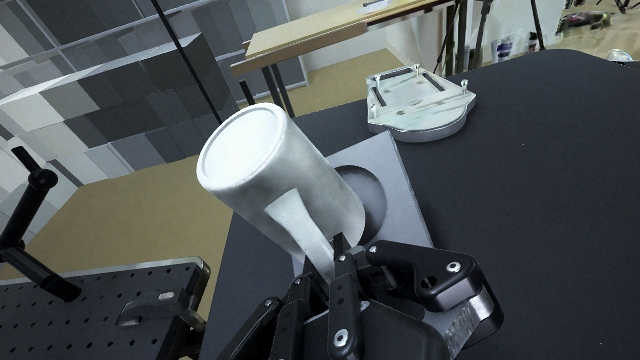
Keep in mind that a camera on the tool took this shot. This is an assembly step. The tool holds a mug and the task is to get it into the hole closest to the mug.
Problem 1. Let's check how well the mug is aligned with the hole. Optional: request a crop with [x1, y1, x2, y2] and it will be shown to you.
[140, 50, 430, 340]
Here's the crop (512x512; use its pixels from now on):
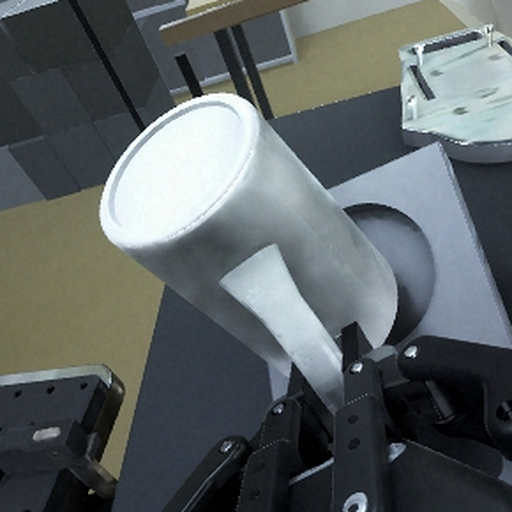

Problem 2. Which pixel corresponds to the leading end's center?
(324, 306)

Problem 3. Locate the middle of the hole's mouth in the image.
(358, 275)

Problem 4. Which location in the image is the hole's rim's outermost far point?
(299, 249)

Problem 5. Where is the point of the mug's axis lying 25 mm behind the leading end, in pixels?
(304, 286)

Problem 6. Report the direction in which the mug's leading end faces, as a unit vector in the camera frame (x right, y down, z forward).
[0.44, 0.52, 0.73]

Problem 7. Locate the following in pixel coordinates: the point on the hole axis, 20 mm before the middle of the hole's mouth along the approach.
(343, 267)

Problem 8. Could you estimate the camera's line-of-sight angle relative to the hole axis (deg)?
27

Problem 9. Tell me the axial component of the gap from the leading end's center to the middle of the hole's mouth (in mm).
10

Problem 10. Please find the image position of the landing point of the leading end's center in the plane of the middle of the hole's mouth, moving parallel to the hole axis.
(333, 309)

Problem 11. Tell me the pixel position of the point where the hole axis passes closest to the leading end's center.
(350, 271)

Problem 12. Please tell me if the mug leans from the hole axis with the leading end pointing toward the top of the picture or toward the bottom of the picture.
Down

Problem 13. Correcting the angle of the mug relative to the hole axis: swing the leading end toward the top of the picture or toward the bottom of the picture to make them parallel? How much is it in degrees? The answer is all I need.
12° up

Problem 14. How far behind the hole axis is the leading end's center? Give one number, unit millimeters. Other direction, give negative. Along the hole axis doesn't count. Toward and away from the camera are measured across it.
+5

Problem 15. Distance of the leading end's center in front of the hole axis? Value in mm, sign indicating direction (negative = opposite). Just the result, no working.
-5

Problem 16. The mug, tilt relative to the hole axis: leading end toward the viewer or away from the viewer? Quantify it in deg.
6° toward

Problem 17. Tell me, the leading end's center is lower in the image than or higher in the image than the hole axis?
Lower

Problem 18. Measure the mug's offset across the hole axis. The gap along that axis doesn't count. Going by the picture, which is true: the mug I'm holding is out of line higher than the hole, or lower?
lower
